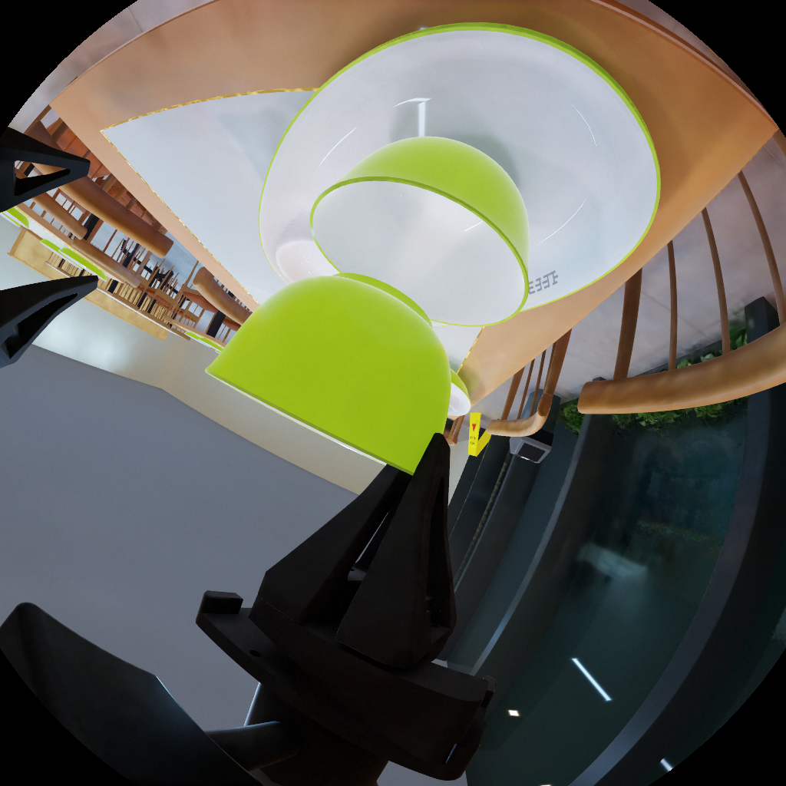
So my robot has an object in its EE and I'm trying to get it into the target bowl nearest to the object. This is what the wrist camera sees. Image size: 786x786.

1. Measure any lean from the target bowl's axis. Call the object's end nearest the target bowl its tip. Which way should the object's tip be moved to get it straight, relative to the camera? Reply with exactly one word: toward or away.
toward

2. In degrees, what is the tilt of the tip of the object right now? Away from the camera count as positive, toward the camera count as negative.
+4°

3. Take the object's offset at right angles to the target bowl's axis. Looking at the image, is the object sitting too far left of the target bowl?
Yes

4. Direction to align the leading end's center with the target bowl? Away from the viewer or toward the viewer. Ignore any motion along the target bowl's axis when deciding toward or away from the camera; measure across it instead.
Toward

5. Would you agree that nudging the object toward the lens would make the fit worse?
No
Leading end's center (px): (377, 311)
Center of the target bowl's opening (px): (412, 267)
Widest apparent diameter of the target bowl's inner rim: 225 px
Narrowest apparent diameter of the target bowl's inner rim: 118 px
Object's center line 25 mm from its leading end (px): (354, 354)
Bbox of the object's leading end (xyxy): [324, 272, 433, 344]
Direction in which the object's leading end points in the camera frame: [0.41, -0.88, 0.22]
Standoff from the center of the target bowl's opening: 24.4 mm
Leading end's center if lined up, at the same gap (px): (393, 308)
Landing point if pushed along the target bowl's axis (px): (395, 273)
